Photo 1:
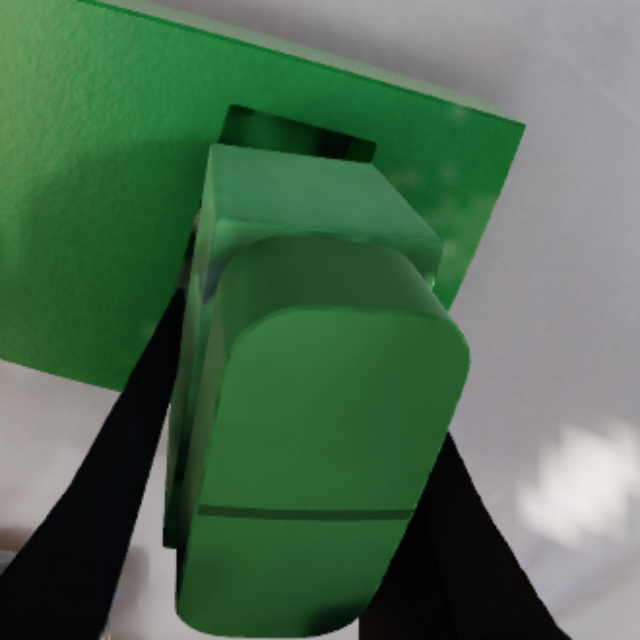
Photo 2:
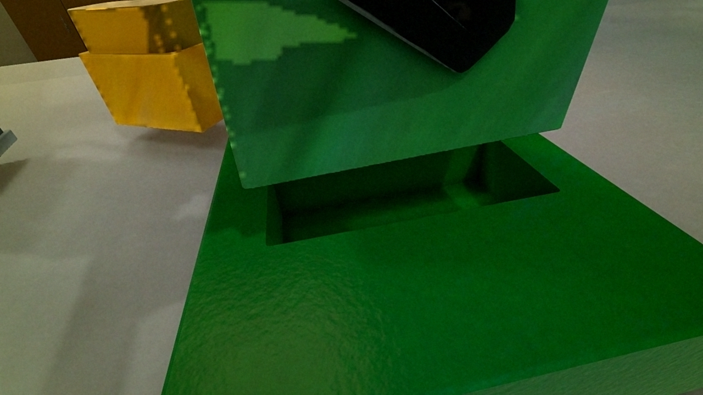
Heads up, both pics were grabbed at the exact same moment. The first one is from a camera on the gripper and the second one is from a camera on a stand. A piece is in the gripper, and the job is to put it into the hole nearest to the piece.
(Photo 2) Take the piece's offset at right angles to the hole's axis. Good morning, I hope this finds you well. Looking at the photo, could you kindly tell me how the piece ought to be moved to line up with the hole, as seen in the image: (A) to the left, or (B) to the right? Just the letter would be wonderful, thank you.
B
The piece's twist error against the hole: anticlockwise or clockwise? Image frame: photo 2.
The twist error is anticlockwise.
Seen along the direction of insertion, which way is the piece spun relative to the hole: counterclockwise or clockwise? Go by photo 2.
It's spun counterclockwise.
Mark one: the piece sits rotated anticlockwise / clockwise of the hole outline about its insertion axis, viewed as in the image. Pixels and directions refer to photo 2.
anticlockwise
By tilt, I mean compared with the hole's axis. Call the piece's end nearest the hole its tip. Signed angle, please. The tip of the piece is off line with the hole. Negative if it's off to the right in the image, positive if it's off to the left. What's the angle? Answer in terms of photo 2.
3°
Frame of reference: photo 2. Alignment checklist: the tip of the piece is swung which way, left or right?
left
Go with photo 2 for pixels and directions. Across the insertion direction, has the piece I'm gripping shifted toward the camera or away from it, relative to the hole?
It has shifted toward the camera.
